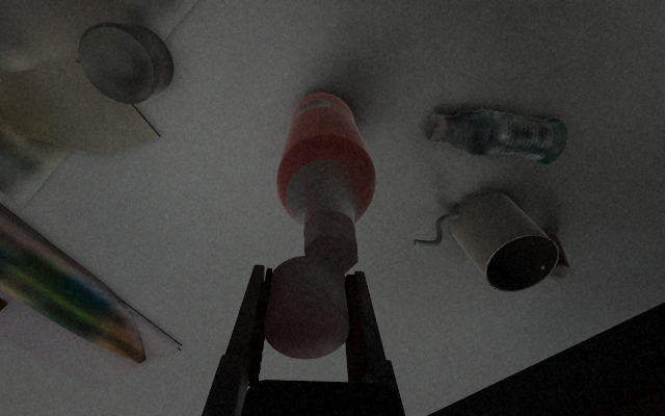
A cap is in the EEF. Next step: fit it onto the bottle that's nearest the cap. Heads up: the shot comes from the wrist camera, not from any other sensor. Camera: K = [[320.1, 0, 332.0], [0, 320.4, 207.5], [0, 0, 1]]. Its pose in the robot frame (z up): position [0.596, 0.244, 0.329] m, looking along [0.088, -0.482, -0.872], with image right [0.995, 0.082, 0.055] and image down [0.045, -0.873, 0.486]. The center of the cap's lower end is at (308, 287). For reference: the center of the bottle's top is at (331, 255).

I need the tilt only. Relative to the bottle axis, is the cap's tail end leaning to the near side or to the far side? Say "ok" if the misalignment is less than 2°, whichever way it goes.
ok
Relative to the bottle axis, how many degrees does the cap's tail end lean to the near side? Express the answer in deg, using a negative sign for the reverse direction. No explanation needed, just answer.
+0.3
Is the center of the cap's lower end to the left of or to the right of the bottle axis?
Left
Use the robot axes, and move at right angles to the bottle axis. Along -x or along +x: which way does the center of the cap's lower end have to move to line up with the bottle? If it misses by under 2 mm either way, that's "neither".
+x
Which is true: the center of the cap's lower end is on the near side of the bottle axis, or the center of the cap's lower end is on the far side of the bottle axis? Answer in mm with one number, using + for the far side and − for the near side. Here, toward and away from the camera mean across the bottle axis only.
+4.8
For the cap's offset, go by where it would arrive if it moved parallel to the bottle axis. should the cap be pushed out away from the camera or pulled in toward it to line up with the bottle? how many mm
pulled in toward the camera, 4.8 mm
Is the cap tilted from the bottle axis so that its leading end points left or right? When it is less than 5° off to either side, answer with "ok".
ok
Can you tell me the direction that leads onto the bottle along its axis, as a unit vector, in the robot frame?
[0.00, 0.00, -1.00]
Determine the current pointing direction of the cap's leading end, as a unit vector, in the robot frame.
[0.00, 0.00, -1.00]
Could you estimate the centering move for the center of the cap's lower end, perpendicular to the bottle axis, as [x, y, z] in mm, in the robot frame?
[9.8, 5.7, 0.0]
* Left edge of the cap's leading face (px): (268, 288)
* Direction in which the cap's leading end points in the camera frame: [-0.05, -0.48, 0.87]
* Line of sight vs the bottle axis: 37.7°
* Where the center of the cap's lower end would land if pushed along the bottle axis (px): (308, 265)
